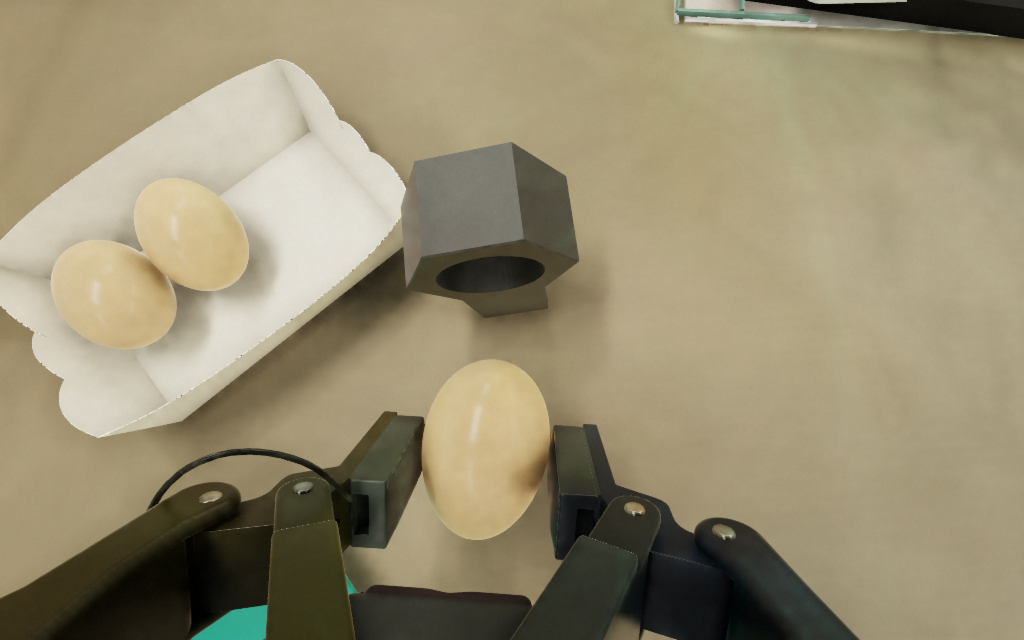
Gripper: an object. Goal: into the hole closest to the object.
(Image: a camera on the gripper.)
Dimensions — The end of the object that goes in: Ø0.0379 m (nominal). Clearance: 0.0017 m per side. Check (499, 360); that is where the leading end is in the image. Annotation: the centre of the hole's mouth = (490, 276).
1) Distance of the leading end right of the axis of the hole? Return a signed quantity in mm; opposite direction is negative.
-0.4

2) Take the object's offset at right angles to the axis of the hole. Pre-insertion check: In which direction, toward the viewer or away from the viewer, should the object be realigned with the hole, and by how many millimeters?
Away from the viewer, 13.1 mm

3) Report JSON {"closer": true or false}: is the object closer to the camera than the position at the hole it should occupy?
{"closer": true}

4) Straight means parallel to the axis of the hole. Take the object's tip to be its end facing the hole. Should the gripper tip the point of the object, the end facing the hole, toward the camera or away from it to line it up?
Away from it

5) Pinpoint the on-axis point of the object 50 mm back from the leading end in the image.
(476, 506)

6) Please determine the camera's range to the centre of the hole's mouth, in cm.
18.0 cm

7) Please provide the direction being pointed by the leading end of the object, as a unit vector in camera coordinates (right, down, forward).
[0.15, -0.99, -0.02]

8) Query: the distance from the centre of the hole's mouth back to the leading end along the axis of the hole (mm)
33.9 mm

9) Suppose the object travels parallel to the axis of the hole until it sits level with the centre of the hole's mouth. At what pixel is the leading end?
(488, 264)
